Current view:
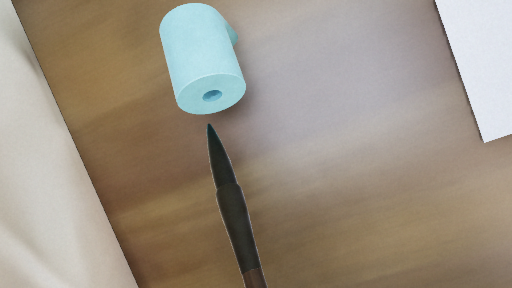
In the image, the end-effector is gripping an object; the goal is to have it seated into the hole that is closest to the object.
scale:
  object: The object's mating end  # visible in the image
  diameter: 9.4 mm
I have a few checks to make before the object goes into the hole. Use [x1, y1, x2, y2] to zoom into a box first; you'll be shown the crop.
[140, 70, 270, 200]
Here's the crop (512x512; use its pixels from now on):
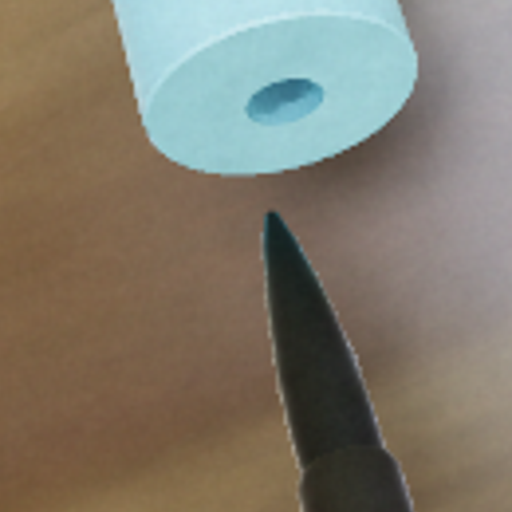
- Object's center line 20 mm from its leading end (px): (307, 338)
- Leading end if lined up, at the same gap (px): (310, 186)
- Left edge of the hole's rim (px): (245, 113)
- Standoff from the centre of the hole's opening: 13 mm
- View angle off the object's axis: 50 degrees
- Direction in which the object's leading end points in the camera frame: [-0.31, -0.78, 0.54]
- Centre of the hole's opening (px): (285, 102)
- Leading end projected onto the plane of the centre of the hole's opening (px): (247, 129)
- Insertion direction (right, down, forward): [-0.30, -0.89, 0.34]
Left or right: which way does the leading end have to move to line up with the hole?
Right
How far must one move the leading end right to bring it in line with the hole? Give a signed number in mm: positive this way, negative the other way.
6
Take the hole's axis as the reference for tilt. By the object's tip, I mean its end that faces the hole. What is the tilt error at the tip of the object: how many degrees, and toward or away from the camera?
13° away from the camera
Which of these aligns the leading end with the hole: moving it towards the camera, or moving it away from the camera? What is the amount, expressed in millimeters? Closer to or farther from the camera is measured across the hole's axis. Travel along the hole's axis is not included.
4 mm towards
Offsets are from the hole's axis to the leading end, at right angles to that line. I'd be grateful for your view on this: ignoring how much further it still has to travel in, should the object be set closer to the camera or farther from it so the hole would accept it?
closer
